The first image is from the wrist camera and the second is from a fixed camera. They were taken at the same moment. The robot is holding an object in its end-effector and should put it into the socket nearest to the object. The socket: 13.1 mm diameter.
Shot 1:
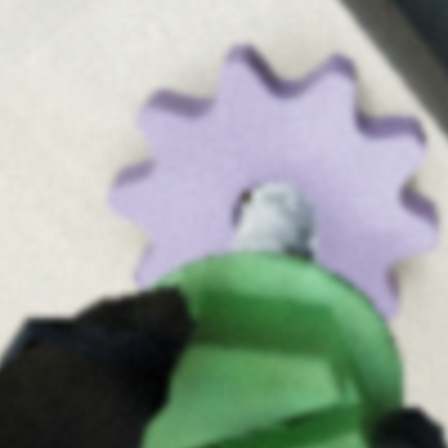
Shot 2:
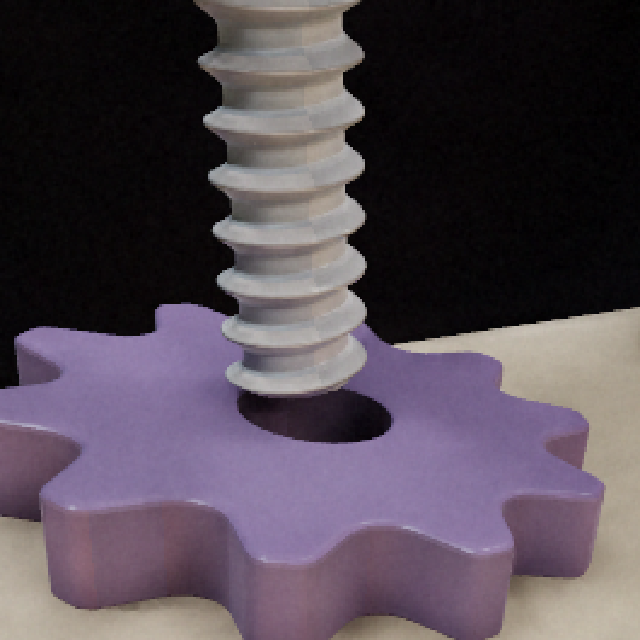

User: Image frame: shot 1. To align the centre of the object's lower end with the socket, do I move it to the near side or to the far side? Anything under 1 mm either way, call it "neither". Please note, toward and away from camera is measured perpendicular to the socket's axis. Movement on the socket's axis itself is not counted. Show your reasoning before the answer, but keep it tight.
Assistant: Shot 1: leading end at (278,213), socket at (273,219)
Shot 2: leading end at (291,382), socket at (316,410)
Let g be the gap along the axis, d the offset away from shot 1's camera, and s the offset to the right in shot 1
s ≈ 0.6 mm
In shot 1 it looks -1.1 mm out along the axis: 0.48 g + 0.88 d = -1.1
In shot 2 it looks 2.2 mm out along the axis: 0.92 g - 0.06 d + 0.39 s = 2.2
Solving: g = 2.0 mm, d = -2.3 mm
Final answer: Far side
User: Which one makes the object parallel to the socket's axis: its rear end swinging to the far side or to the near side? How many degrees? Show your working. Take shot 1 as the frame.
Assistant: Leading end at (278,213)
50 mm back along its center line: (249,394)
If it were straight, that would be at (240,417)
The difference has a component of 23.9 px to the near side
At about 7.06 px/mm, that's 23.9 / 7.06 = 3.4 mm
Its rear end leans asin(3.4 / 50) = 4° that way, so its leading end points to the far side
Final answer: Far side, 4 degrees
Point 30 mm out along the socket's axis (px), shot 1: (253,324)
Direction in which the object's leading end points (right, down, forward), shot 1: [0.03, -0.38, 0.93]
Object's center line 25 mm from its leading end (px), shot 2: (275,64)
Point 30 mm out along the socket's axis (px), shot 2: (329,33)
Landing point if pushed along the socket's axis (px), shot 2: (291,403)
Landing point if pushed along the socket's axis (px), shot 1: (279,207)
